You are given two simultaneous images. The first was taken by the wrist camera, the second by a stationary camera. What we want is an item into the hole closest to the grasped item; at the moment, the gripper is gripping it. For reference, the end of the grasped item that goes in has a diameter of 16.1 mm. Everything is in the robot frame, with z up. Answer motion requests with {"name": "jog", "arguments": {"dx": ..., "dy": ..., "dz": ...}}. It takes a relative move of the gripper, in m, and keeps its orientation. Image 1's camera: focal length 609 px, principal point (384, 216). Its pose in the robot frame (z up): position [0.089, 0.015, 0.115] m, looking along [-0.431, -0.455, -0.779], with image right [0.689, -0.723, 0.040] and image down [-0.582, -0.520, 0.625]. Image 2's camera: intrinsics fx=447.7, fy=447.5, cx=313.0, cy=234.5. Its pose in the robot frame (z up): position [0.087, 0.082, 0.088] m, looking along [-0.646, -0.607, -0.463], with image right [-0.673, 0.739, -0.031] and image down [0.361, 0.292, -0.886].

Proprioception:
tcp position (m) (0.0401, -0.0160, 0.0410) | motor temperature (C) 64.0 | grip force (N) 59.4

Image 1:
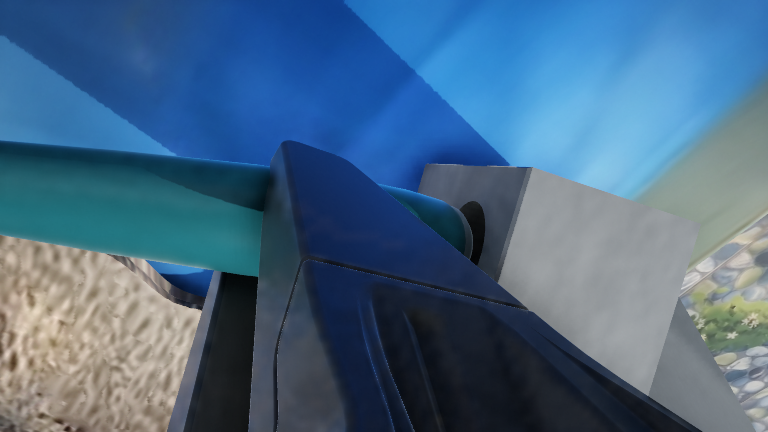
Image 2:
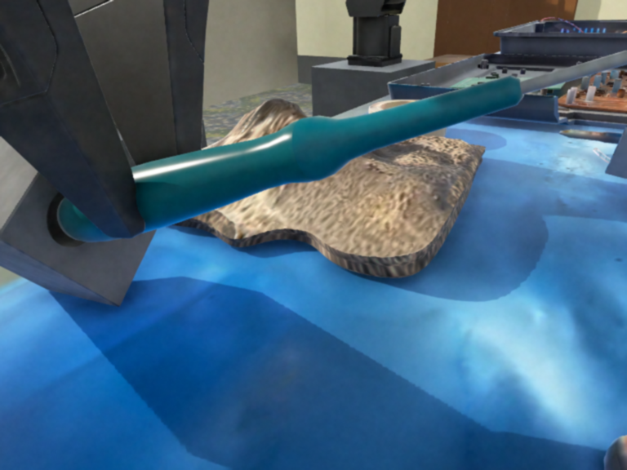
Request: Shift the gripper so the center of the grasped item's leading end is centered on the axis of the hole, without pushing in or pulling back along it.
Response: {"name": "jog", "arguments": {"dx": -0.0002, "dy": -0.0001, "dz": 0.0000}}
